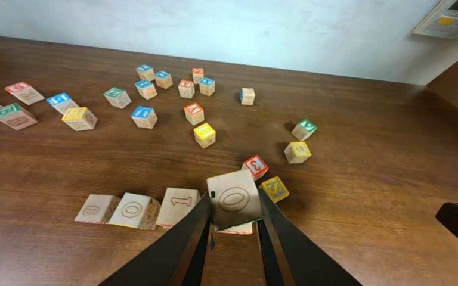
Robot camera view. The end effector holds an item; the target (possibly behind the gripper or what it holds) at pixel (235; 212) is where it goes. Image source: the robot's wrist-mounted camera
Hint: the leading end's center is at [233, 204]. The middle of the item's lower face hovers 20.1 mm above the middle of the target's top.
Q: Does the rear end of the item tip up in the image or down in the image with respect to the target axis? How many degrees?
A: Down, 2 degrees

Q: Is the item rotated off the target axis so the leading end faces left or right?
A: Right

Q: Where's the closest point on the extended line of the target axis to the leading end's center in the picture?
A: [238, 208]

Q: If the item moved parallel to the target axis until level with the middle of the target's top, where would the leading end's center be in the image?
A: [230, 209]

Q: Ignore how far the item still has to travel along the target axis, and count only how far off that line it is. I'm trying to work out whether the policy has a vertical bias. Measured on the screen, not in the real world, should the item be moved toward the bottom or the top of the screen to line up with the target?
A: Bottom

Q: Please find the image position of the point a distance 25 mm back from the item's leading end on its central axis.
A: [234, 197]

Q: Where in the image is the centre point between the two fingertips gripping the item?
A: [234, 197]

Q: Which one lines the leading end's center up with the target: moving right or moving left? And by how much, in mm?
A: Right, 4.3 mm

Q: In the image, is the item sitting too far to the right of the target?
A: No

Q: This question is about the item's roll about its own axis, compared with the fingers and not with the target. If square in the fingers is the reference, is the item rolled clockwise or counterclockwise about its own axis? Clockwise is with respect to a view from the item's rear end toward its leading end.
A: Counterclockwise

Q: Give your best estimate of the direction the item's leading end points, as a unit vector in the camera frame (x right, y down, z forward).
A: [0.01, 0.55, 0.83]

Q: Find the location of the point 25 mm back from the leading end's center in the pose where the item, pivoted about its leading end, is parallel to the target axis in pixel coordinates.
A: [237, 196]

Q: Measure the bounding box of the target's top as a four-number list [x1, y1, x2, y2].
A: [217, 193, 252, 233]

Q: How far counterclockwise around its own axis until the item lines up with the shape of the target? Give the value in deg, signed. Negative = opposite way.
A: -17

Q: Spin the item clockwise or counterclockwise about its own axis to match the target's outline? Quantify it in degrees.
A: Clockwise, 17 degrees

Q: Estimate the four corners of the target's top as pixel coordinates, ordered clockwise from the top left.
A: [221, 193], [251, 196], [252, 233], [217, 230]
